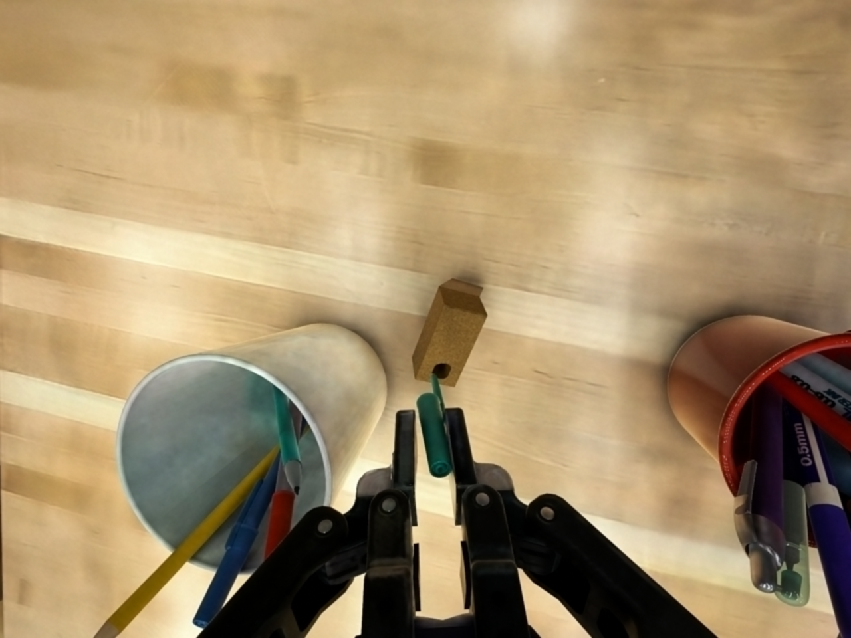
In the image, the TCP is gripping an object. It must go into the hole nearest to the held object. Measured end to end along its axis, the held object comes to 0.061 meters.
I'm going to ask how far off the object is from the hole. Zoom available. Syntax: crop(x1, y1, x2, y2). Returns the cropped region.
crop(370, 330, 480, 440)
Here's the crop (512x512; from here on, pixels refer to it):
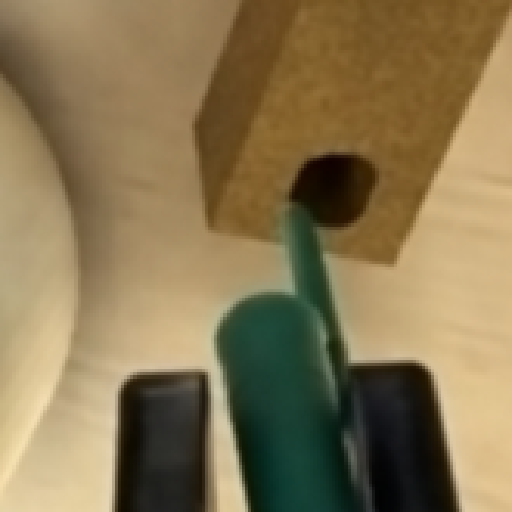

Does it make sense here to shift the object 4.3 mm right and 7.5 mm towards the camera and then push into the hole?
No. That move goes the wrong way. Tilt the object's tail end 7° away from the camera, pivoting on its leading end. Move the object 4.3 mm right and 7.5 mm away from the camera. Then push it straight in.
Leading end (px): (293, 213)
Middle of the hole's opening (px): (332, 190)
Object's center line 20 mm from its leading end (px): (317, 330)
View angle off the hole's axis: 39°
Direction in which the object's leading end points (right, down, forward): [-0.09, -0.41, 0.91]
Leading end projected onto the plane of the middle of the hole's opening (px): (280, 143)
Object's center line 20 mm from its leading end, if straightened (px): (320, 350)
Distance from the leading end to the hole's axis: 8.7 mm
